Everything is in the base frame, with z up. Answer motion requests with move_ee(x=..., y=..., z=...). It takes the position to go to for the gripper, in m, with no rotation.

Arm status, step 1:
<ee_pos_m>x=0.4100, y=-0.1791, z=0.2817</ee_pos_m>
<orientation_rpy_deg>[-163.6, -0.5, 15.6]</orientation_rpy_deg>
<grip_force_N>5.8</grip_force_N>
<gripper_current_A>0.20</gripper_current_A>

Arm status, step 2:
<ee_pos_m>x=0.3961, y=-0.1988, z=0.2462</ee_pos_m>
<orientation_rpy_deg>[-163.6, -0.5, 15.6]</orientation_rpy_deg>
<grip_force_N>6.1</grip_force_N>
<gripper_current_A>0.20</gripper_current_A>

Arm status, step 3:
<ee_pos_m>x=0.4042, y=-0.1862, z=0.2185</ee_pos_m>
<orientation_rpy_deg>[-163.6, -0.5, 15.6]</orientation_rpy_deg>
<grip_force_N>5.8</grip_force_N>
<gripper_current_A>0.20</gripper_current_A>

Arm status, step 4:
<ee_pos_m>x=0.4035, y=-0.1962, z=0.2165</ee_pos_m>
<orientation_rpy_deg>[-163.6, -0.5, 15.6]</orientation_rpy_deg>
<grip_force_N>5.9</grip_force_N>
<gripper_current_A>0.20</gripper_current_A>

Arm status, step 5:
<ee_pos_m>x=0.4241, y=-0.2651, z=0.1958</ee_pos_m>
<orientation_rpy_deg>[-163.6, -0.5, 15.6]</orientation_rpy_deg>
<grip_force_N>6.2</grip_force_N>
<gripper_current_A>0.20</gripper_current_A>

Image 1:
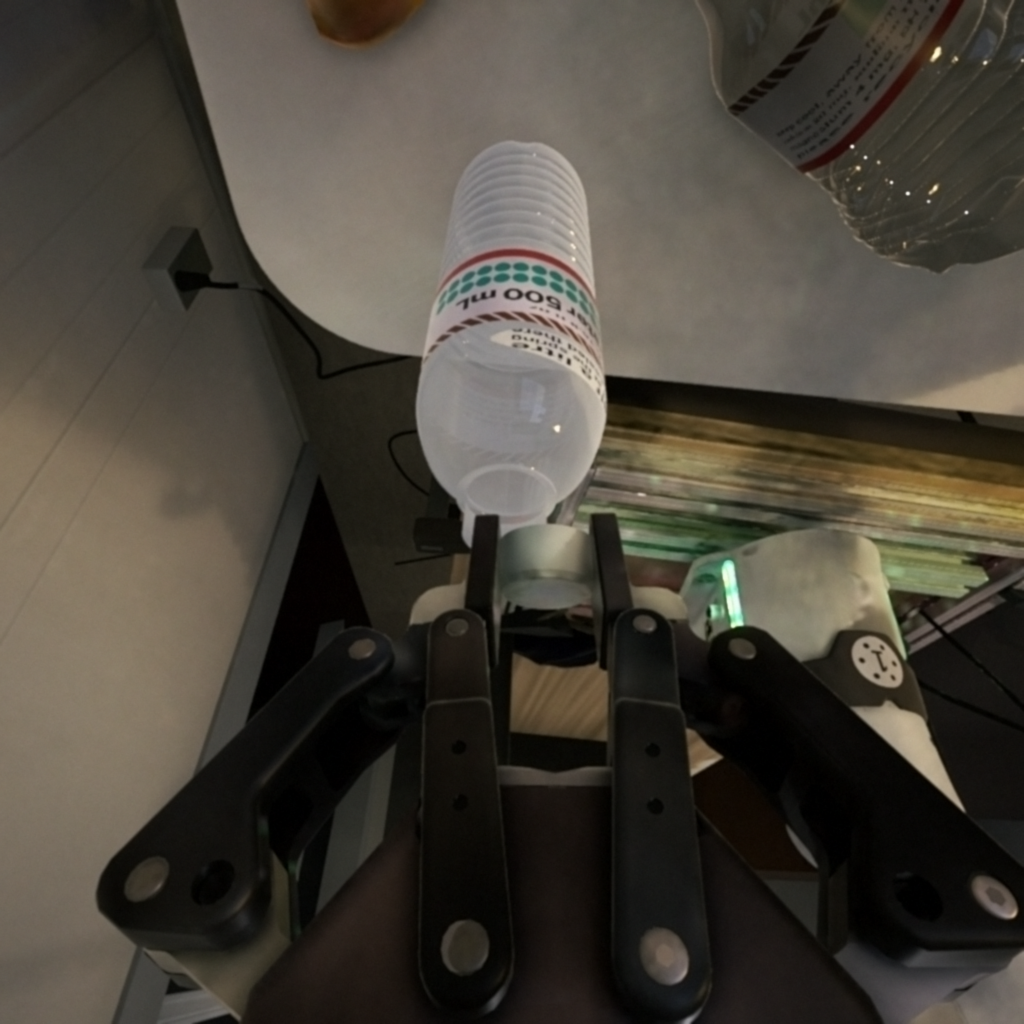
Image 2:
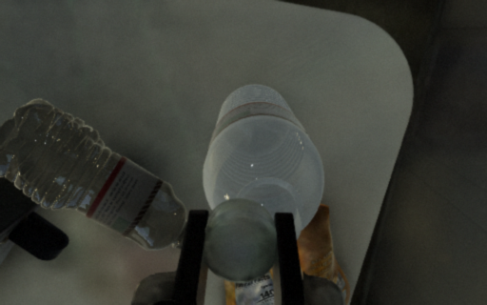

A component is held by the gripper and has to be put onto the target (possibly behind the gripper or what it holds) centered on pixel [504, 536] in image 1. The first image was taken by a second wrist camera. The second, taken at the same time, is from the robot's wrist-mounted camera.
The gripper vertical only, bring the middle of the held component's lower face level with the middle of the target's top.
move_ee(x=0.4241, y=-0.2651, z=0.1921)

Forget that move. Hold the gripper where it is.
move_ee(x=0.4241, y=-0.2651, z=0.1958)

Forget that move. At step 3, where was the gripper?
x=0.4042, y=-0.1862, z=0.2185
